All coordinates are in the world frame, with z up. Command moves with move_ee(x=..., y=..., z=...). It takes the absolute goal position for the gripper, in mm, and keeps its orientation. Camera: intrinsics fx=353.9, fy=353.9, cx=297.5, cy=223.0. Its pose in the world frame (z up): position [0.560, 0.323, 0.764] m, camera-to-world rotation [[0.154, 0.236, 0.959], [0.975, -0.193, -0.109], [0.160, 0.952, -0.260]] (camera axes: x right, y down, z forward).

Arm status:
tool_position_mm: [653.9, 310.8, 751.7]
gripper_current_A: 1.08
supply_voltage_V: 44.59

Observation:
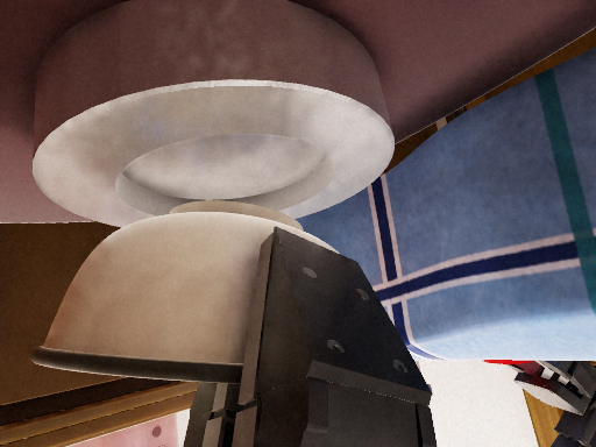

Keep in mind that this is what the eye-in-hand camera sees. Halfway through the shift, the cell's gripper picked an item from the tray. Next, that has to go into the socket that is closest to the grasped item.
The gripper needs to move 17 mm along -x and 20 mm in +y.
move_ee(x=636.9, y=330.8, z=751.7)
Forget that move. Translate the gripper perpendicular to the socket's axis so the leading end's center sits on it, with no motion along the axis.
move_ee(x=652.2, y=311.2, z=751.7)
